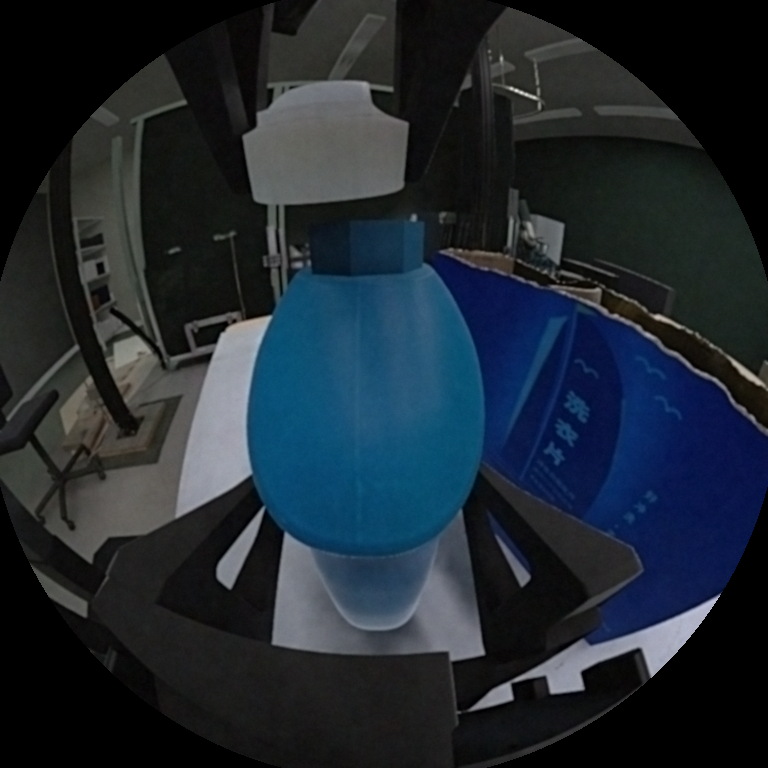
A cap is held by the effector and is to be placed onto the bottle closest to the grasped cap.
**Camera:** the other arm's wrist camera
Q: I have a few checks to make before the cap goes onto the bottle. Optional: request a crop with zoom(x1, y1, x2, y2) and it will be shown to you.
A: zoom(130, 0, 500, 370)
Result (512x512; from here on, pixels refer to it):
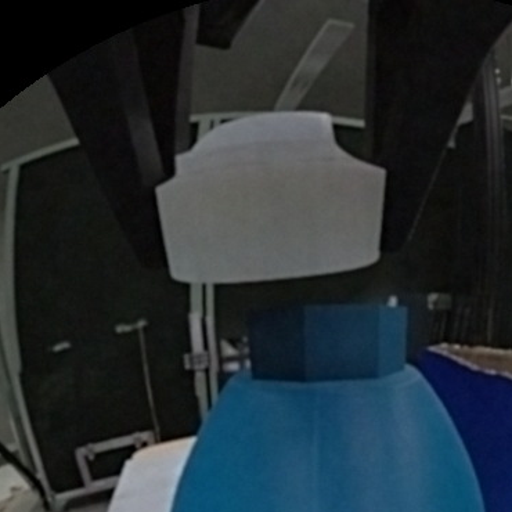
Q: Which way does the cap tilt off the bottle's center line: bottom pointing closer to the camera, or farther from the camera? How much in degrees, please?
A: Farther, 20°
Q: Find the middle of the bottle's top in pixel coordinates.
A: (323, 306)
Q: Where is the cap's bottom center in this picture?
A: (274, 255)
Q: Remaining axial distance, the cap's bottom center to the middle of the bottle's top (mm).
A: 8.8 mm
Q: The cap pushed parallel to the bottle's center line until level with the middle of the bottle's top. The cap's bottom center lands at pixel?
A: (276, 308)
